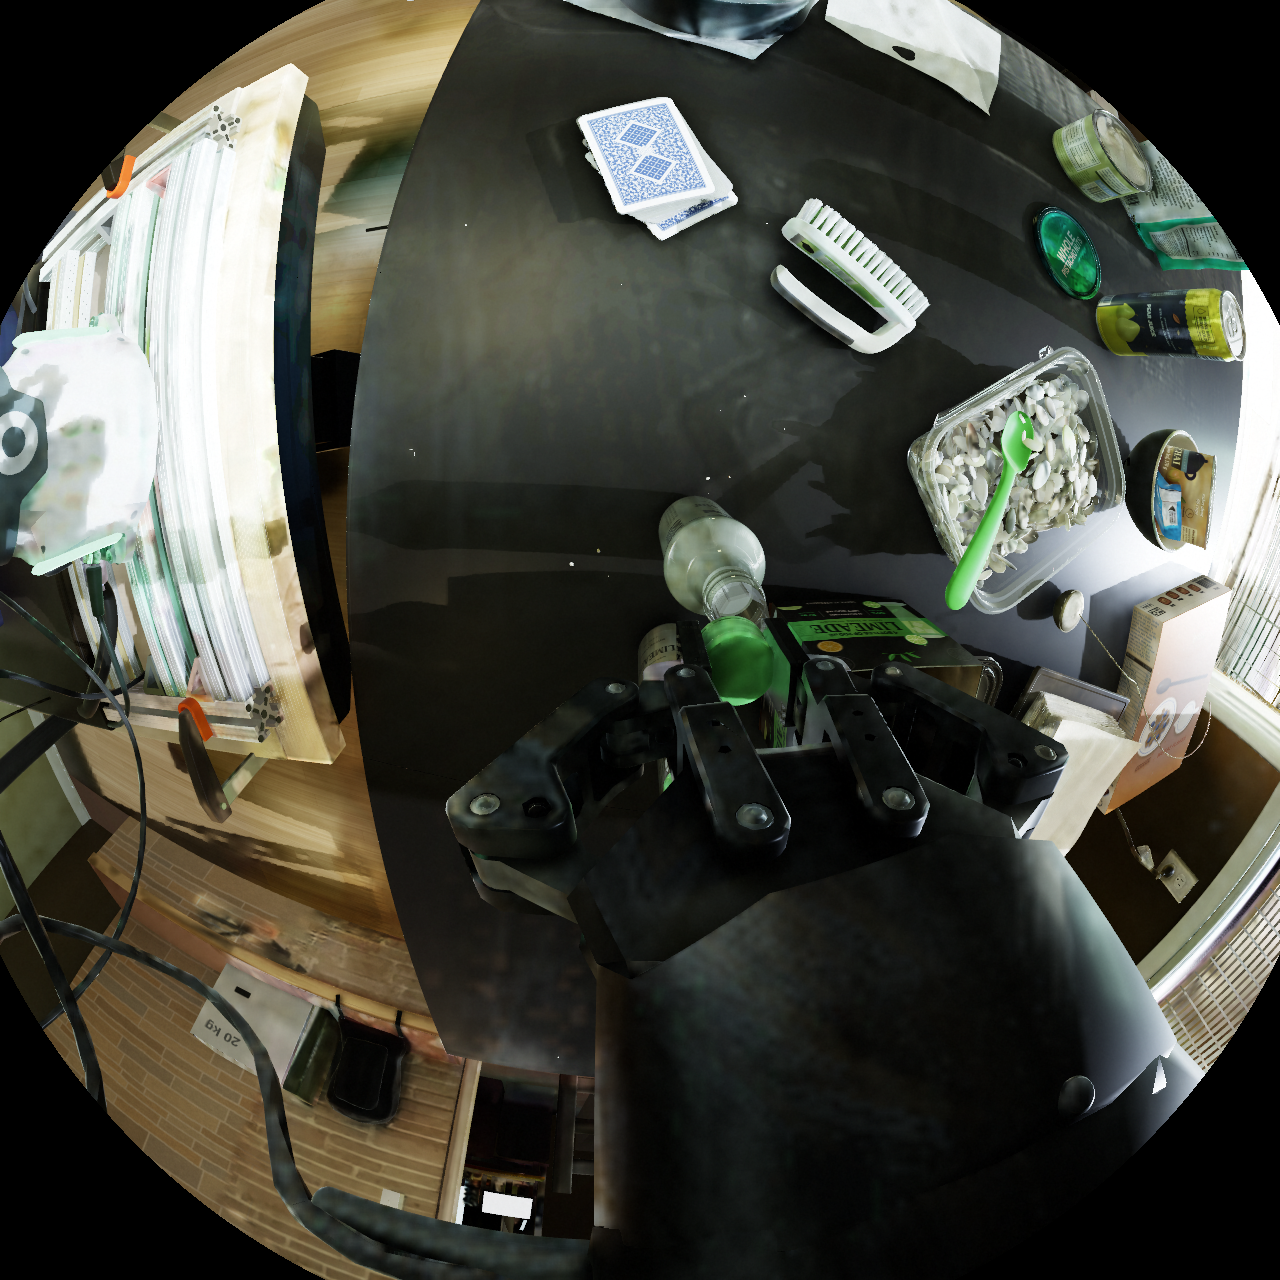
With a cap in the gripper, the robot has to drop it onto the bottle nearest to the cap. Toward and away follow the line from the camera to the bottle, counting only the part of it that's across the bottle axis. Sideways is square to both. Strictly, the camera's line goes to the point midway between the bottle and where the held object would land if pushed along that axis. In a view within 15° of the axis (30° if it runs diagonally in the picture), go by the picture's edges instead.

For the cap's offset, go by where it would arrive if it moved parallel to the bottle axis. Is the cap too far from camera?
Yes
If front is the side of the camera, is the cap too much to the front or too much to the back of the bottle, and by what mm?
Too much to the back, 3.0 mm.
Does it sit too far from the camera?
Yes.
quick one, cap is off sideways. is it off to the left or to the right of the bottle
to the left
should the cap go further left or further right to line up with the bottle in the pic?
further right
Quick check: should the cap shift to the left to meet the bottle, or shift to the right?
It should shift to the right.
